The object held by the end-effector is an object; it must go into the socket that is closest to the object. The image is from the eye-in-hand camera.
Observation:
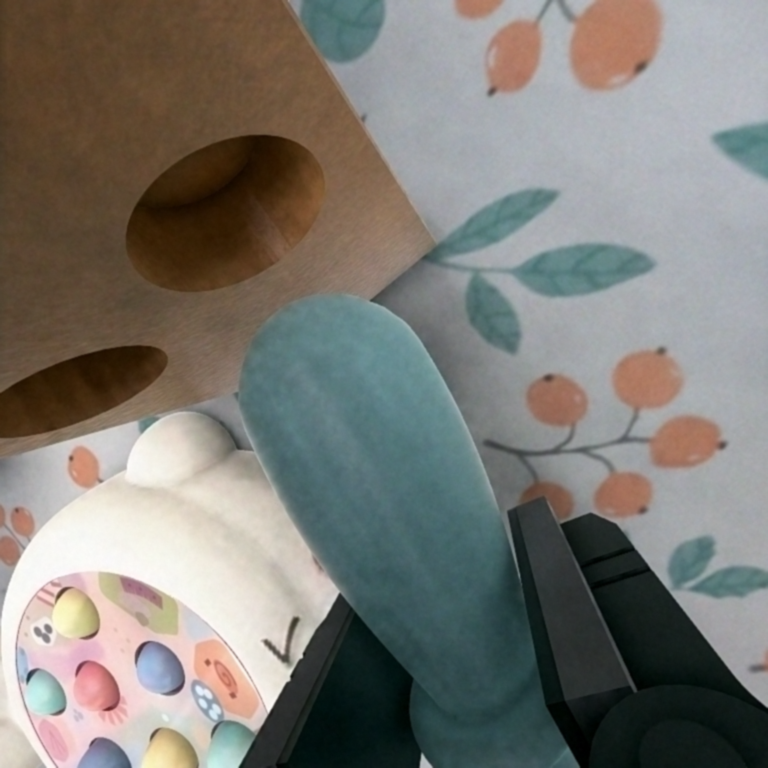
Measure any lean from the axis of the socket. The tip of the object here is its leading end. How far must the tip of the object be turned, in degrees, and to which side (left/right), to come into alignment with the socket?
7 degrees, left

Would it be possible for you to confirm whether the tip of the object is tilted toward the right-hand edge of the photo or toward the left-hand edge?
It is tilted toward the right-hand edge.

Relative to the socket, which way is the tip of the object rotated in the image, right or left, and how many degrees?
Right, 7 degrees

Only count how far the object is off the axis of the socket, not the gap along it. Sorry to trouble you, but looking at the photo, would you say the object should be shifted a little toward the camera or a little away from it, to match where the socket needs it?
toward

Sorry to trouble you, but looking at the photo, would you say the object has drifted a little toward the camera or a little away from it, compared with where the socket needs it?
away

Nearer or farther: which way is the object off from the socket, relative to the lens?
Farther
